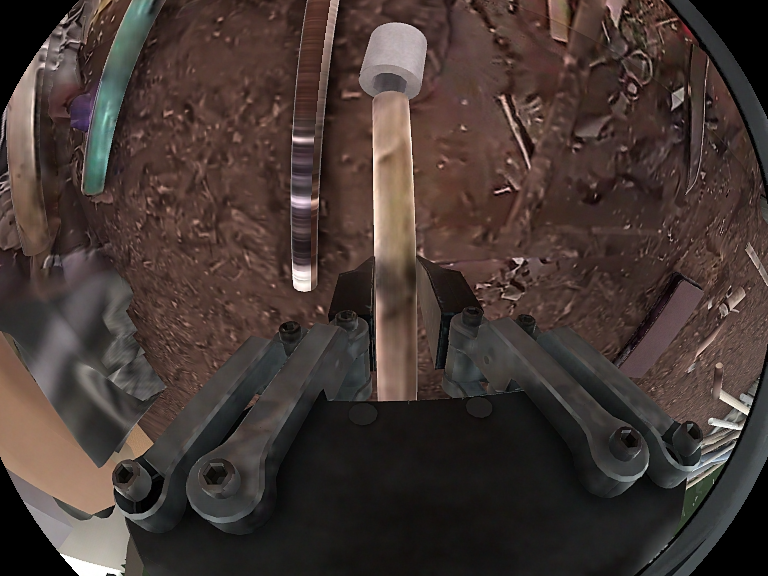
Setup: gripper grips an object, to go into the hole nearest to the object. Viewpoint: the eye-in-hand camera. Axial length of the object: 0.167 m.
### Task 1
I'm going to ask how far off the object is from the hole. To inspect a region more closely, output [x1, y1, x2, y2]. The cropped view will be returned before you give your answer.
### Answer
[310, 40, 470, 200]
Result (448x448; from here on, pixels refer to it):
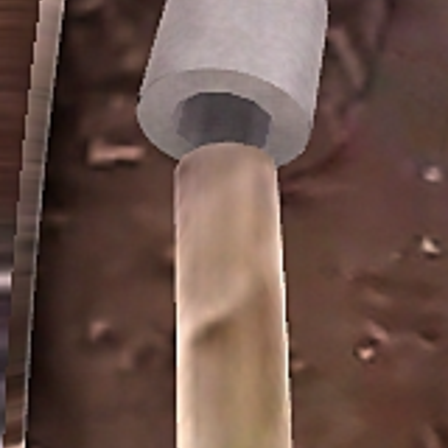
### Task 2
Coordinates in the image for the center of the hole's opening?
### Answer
(222, 124)
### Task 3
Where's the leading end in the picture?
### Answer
(226, 171)
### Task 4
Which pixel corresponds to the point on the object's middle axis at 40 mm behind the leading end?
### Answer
(232, 363)
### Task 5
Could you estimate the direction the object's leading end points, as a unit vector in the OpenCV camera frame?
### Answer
[-0.02, -1.00, -0.02]
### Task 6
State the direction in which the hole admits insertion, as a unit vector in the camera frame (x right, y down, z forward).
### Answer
[0.15, -0.99, -0.01]
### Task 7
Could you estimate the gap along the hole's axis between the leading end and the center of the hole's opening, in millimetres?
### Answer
11.3 mm
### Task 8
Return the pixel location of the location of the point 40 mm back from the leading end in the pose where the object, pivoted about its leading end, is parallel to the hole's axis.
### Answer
(190, 360)
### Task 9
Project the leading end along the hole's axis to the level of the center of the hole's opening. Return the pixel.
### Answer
(235, 126)
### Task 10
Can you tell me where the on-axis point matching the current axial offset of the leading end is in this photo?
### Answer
(213, 168)
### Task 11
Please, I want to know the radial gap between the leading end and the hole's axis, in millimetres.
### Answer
2.3 mm
